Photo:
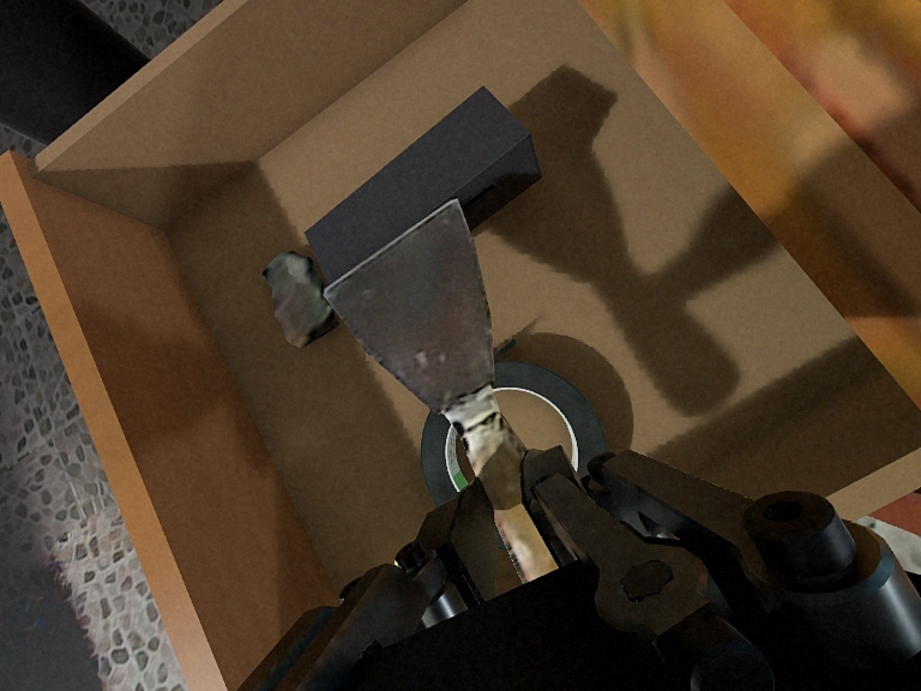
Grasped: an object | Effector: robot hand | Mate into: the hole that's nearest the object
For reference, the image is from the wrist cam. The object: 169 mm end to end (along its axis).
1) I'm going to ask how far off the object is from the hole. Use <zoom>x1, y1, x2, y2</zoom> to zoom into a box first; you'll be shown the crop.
<zoom>180, 60, 730, 610</zoom>
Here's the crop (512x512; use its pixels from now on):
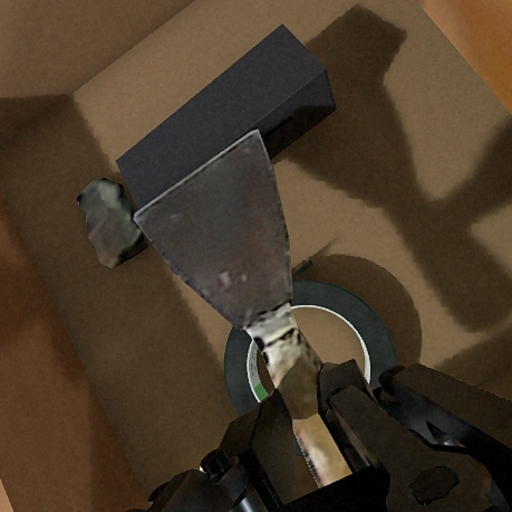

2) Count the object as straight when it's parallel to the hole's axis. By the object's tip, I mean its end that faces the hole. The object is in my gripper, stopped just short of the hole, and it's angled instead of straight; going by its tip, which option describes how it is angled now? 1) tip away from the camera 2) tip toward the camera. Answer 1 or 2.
2

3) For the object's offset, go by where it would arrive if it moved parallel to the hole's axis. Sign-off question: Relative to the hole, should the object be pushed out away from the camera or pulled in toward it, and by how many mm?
Out away from the camera, 21 mm

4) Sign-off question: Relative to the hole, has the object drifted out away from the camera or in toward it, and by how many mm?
In toward the camera, 21 mm

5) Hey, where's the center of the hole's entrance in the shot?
(232, 160)

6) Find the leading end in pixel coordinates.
(191, 172)

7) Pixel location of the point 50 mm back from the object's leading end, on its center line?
(239, 260)

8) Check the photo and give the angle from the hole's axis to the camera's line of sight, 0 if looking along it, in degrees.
50°

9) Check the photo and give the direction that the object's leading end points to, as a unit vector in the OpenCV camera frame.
[-0.47, -0.84, 0.28]

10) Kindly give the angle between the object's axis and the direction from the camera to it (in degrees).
57°

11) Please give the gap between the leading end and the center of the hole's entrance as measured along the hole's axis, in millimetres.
11 mm

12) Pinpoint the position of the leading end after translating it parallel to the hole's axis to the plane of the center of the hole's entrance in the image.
(183, 157)
